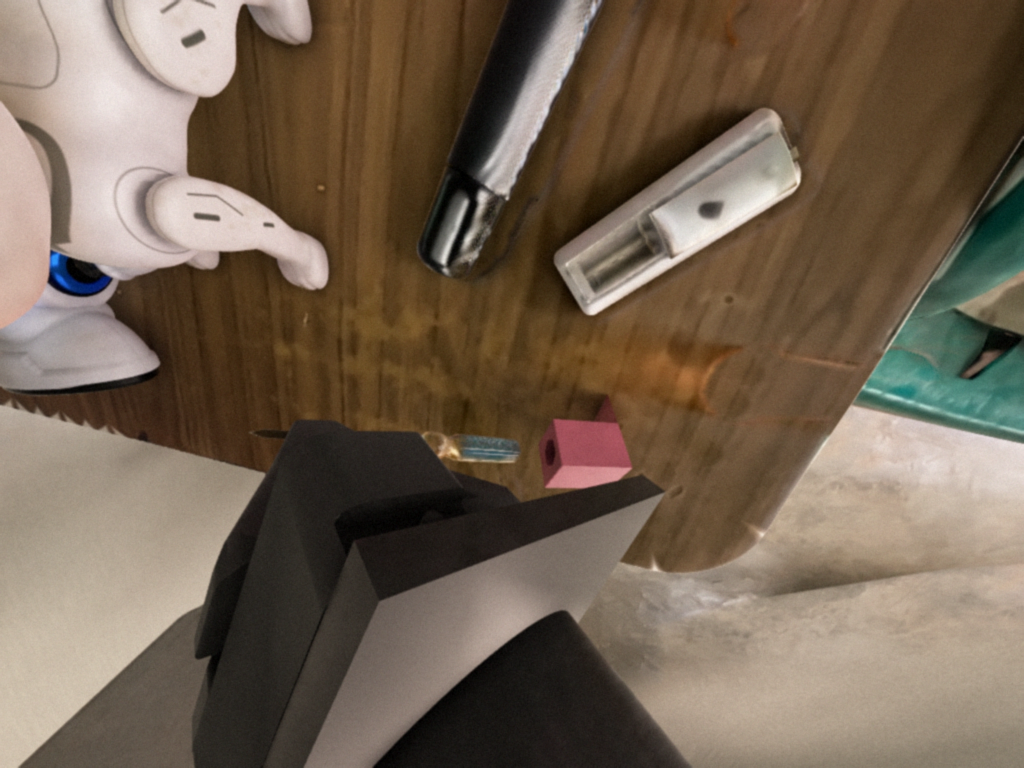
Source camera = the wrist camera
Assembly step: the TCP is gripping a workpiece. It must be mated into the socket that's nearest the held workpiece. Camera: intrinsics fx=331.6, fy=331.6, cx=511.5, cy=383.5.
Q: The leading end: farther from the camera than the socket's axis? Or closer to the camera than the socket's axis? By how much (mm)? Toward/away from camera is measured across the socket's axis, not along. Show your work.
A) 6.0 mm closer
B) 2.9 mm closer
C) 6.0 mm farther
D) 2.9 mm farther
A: Leading end at (515, 451), socket at (550, 452)
Gap along the axis ≈ 17.7 mm
Pushed straight in, it lands at (546, 452)
Its miss has a component of 3.8 px farther from the camera
Scale that way ≈ 0.63 px/mm
Offset = 3.8 / 0.63 = 6.0 mm
Answer: C
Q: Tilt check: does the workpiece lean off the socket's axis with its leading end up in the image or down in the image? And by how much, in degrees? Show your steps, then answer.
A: Leading end at (515, 451)
50 mm back along its center line: (434, 445)
If it were straight, that would be at (421, 447)
The difference has a component of 2.0 px up in the image
At about 2.11 px/mm, that's 2.0 / 2.11 = 0.9 mm
Its tail end leans asin(0.9 / 50) = 1° that way, so its leading end points down in the image
Answer: down, 1°
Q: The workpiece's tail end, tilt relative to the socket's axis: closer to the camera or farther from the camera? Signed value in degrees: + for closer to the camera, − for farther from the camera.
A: 28
